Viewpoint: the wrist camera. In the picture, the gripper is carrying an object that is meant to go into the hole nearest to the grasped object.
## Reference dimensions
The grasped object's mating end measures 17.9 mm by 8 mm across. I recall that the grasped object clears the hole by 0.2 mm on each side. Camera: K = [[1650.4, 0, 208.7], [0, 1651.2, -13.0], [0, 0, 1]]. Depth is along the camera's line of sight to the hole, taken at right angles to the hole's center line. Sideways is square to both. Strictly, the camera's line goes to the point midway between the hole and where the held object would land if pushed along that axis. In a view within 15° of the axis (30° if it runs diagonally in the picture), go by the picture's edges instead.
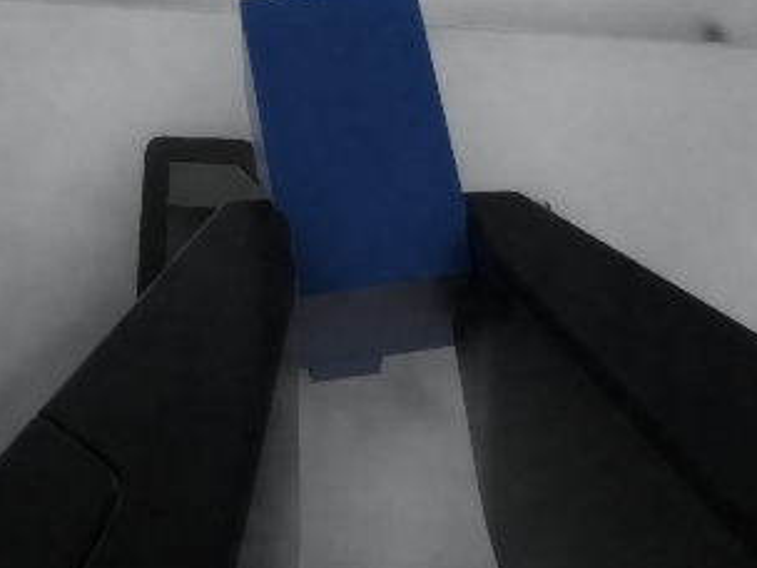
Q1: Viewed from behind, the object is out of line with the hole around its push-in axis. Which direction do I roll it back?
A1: Clockwise
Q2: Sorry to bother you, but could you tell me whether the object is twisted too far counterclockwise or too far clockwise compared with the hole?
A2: Counterclockwise
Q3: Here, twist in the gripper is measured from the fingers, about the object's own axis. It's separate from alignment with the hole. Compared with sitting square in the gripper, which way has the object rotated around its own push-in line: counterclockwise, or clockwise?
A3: It has rotated counterclockwise, by 6 degrees.
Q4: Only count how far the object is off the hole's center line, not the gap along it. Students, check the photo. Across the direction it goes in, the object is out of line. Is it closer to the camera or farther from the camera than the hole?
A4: Closer
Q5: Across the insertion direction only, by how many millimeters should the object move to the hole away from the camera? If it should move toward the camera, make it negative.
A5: +1.2 mm
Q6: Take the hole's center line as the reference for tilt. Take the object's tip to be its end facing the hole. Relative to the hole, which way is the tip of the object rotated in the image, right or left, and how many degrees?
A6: Right, 7 degrees
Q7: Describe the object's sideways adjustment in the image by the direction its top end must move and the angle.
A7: Right, 7°
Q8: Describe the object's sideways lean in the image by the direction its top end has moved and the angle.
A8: Left, 7°
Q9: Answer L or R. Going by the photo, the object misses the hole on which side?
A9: R
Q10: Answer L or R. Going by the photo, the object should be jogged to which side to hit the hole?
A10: L
